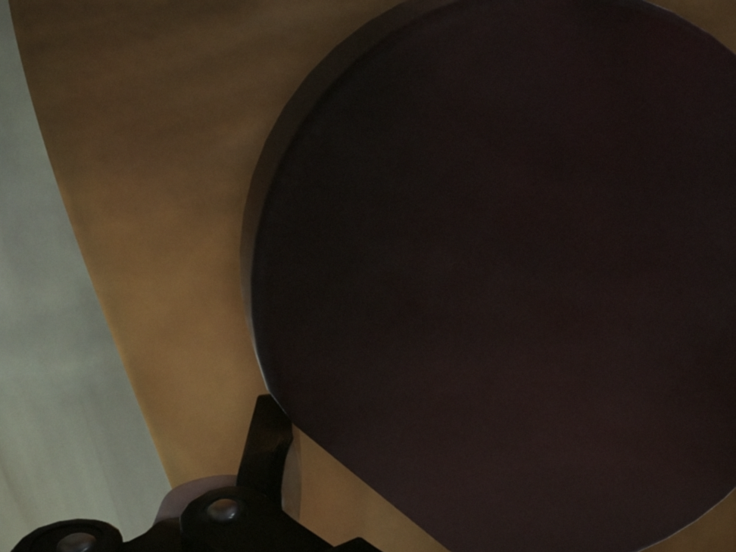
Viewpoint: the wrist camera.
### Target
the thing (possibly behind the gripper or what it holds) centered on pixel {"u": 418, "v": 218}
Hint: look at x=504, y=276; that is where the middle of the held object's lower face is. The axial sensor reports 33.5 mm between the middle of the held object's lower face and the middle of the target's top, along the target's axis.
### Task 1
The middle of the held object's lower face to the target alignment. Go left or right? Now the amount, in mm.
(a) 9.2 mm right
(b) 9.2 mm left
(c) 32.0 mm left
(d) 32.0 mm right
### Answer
b
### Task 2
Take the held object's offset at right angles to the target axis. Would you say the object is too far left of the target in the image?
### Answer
No
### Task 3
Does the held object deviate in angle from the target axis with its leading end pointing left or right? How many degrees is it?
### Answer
4.7° right
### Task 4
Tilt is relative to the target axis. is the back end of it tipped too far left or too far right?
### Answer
left
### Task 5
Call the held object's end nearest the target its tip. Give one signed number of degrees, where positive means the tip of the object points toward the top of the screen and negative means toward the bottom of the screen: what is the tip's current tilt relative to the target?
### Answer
5.4
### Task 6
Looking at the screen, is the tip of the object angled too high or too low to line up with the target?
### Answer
Too high
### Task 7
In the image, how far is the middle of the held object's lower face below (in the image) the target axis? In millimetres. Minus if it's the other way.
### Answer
6.5
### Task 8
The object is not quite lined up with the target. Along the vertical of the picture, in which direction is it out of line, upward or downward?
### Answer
Downward
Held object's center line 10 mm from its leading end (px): x=517, y=293
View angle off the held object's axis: 20.8°
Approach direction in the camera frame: [-0.11, -0.21, 0.97]
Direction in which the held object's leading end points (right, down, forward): [-0.03, -0.30, 0.95]
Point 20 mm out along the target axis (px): x=438, y=231
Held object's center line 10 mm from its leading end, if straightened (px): x=522, y=288
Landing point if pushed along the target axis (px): x=459, y=247
